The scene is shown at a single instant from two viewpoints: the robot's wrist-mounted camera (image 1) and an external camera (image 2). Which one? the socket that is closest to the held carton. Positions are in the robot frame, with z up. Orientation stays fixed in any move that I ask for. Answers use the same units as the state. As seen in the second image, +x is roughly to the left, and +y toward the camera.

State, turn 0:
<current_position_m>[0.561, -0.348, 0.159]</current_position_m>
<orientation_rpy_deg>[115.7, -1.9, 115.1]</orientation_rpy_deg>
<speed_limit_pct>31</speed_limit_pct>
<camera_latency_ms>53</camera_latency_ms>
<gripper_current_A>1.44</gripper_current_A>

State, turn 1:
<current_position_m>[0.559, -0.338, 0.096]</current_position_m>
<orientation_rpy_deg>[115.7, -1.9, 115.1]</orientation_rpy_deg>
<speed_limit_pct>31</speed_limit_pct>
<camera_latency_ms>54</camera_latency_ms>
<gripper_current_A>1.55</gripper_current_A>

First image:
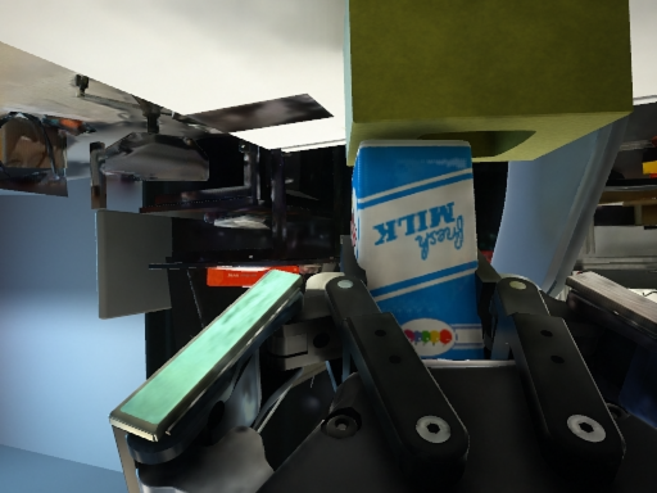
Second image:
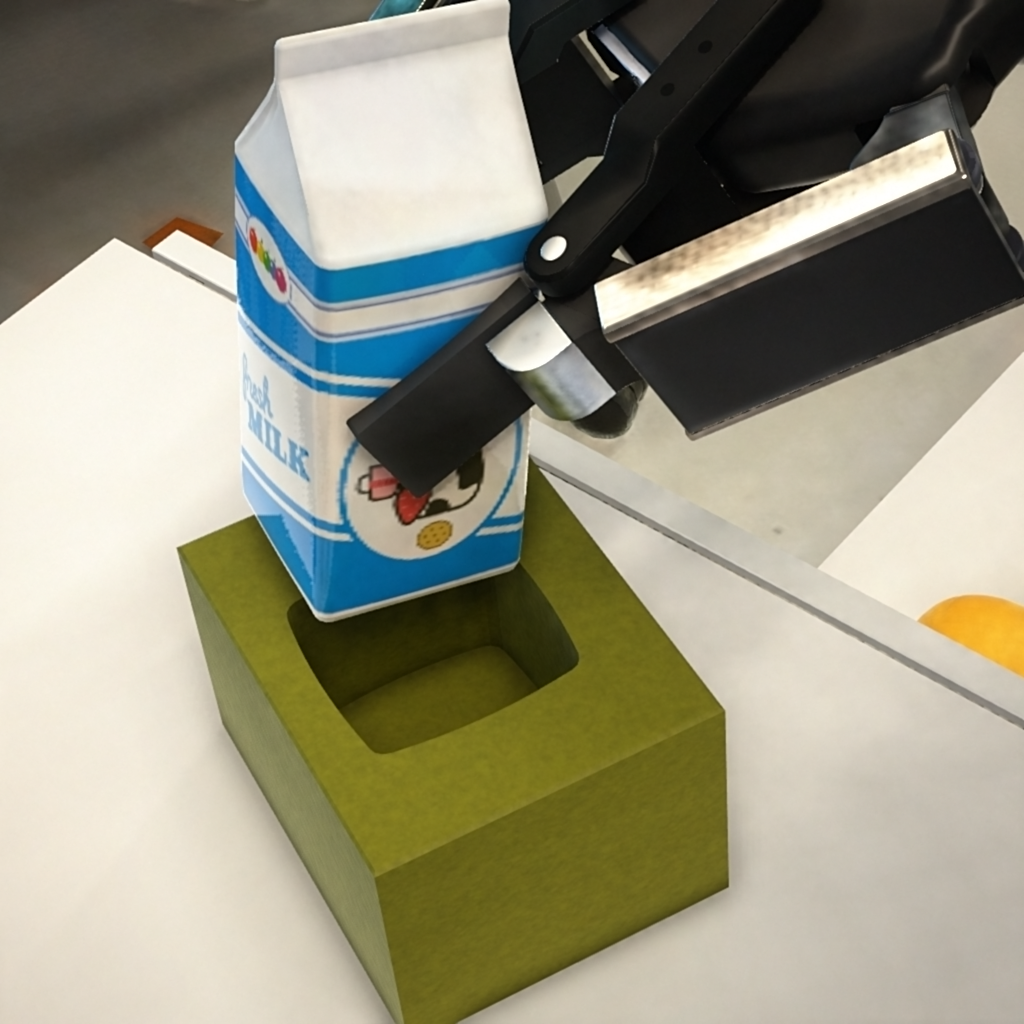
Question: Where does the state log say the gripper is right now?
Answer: [0.559, -0.338, 0.096]
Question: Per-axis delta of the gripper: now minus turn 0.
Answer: [-0.002, 0.010, -0.063]
